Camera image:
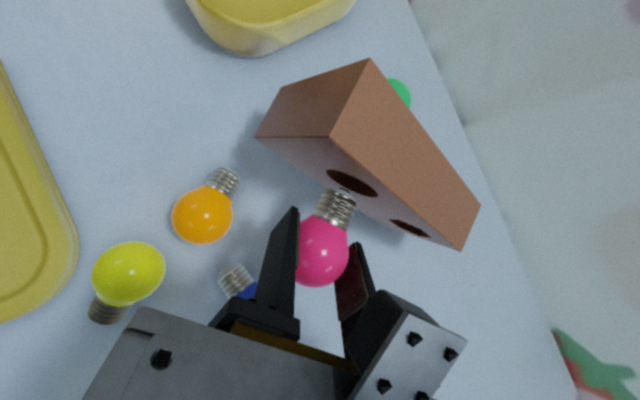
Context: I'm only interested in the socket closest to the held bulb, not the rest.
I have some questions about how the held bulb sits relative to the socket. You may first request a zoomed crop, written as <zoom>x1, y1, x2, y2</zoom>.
<zoom>180, 120, 390, 330</zoom>
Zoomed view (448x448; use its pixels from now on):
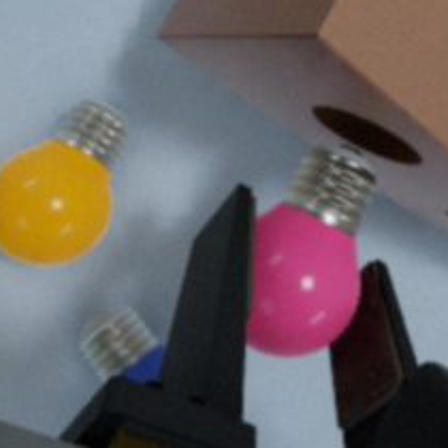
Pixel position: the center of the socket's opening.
(366, 136)
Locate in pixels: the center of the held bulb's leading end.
(352, 147)
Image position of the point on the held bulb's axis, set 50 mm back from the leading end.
(281, 295)
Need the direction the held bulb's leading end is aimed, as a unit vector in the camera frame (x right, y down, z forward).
[0.44, -0.89, 0.11]
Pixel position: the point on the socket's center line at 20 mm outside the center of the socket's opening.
(336, 194)
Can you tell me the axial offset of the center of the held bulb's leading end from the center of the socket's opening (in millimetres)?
4.2 mm
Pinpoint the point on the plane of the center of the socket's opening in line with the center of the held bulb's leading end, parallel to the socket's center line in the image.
(358, 135)
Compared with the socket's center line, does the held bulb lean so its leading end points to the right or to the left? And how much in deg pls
Left, 1°
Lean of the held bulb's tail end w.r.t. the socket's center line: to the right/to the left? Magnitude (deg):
Right, 1°
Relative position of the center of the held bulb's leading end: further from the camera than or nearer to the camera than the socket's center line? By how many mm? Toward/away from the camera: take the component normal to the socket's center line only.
Can't tell exactly from this view: somewhere between 7.0 mm nearer and 5.0 mm further. A closer look or another angle would help.
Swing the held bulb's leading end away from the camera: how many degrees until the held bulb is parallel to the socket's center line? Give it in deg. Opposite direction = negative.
1
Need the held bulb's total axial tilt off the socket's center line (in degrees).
1°
